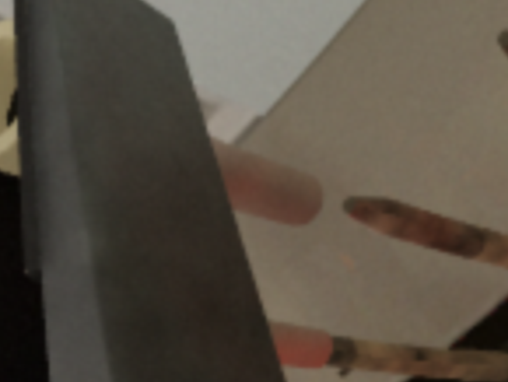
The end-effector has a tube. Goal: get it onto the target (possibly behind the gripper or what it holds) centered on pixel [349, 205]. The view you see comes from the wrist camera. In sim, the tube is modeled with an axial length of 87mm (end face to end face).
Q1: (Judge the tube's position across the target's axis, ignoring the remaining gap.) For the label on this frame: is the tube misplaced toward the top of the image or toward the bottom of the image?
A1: Bottom
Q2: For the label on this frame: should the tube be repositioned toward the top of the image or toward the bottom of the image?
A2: Top
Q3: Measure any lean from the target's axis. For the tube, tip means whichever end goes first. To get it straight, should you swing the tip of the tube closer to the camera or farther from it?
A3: closer
